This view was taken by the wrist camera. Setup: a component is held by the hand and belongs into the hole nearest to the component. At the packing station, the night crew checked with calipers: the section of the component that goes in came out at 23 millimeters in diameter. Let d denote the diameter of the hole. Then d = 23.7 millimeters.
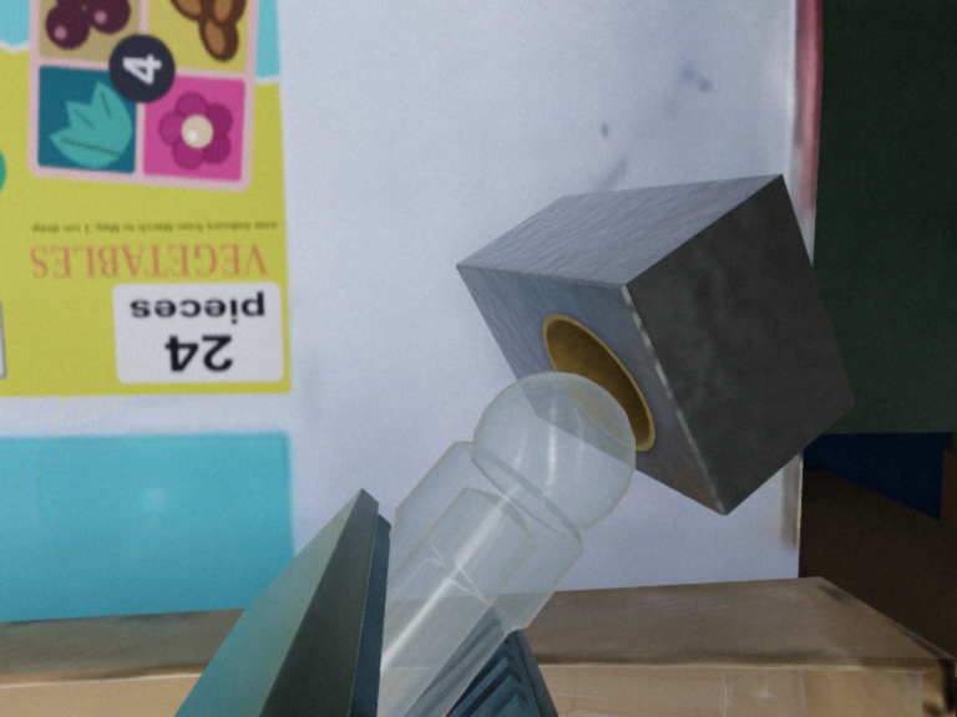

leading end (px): [601, 393]
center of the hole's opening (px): [595, 383]
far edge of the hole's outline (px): [575, 398]
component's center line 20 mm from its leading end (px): [516, 497]
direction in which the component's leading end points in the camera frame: [0.65, -0.72, 0.25]
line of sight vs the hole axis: 69°
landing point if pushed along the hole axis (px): [612, 385]
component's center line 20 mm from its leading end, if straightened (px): [494, 473]
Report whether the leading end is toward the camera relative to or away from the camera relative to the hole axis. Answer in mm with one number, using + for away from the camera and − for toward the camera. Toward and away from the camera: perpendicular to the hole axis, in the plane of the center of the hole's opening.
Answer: -5.3
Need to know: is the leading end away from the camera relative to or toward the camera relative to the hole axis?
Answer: toward
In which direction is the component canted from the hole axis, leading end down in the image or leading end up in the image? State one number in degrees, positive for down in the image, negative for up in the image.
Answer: -13
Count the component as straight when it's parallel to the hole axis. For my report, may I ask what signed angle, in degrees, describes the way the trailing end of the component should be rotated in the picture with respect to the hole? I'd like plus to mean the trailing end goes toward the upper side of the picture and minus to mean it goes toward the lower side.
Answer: +13°
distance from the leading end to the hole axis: 5.6 mm
